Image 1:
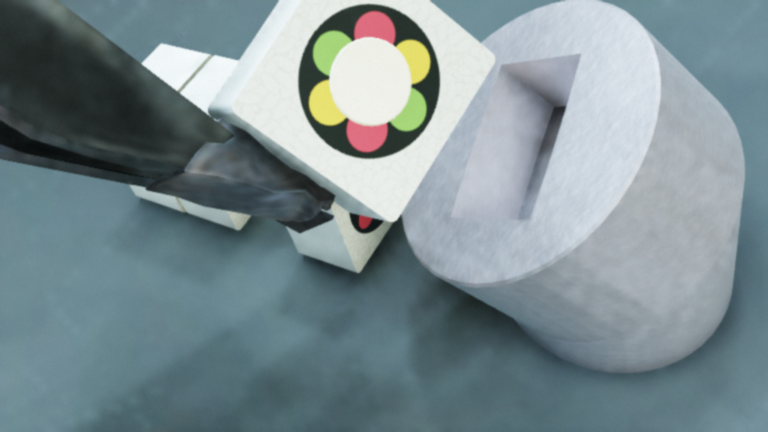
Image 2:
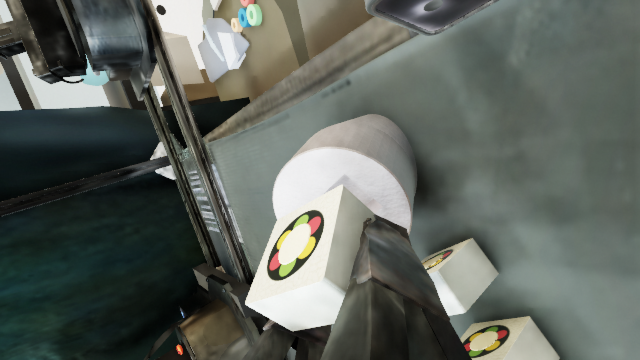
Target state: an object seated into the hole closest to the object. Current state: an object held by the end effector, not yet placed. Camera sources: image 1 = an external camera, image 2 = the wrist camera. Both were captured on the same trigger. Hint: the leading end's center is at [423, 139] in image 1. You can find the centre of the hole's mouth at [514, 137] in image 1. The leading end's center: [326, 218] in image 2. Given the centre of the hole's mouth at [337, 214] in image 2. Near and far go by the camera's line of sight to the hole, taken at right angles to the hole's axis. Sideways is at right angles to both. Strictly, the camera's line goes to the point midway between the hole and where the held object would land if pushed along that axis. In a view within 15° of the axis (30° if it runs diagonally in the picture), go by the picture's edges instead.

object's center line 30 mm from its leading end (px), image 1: [303, 49]
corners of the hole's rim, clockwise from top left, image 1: [500, 64], [583, 53], [531, 220], [449, 217]
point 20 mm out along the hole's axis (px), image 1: [459, 96]
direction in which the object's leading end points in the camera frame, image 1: [0.76, 0.54, 0.36]
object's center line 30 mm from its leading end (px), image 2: [309, 288]
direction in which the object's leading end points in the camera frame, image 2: [0.20, -0.68, 0.71]
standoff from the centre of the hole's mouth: 33.4 mm
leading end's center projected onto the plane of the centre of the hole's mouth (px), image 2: [344, 180]
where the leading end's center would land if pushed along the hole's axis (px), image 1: [524, 208]
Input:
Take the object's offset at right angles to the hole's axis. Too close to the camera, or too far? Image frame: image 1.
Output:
Too close.
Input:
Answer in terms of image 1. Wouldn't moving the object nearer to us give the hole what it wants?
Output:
No
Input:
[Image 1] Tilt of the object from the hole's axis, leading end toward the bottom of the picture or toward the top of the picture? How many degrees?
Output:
down, 2 deg
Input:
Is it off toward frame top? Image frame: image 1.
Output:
No
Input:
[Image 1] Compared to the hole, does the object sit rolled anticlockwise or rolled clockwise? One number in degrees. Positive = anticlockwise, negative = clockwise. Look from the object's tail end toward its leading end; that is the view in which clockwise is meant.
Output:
-11
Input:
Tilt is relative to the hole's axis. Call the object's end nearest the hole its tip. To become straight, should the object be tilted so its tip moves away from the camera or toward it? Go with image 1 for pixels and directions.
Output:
It should be tilted so its tip moves away from the camera.
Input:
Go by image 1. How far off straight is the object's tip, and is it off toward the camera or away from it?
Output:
16°, toward the camera
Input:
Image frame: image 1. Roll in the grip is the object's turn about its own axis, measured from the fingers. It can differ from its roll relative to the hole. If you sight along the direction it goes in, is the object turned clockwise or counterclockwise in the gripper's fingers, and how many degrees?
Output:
Clockwise, 11 degrees
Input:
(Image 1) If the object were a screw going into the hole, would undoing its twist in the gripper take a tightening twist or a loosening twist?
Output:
It would take a loosening twist of 11 degrees.
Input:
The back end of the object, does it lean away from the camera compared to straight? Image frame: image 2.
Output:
Yes
